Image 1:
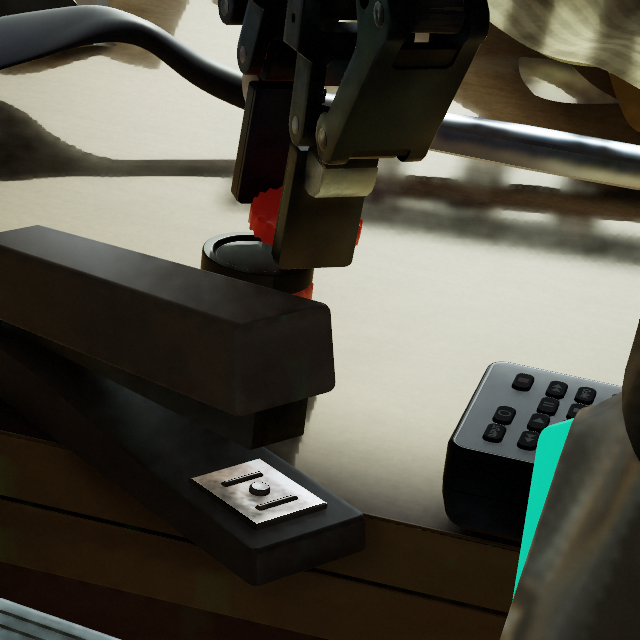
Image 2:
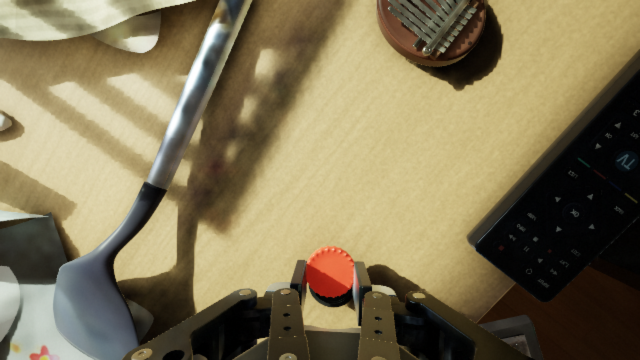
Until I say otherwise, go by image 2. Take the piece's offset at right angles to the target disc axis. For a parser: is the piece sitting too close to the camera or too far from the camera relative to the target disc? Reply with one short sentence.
It is too close to the camera.
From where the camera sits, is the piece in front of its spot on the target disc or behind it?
in front
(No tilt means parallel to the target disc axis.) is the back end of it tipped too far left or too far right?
right
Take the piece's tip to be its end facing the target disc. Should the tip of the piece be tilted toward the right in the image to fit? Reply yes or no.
yes
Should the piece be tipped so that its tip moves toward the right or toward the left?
Its tip should move toward the right.
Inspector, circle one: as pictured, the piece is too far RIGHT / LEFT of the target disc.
Left
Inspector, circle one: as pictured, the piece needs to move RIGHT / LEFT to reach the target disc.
Right
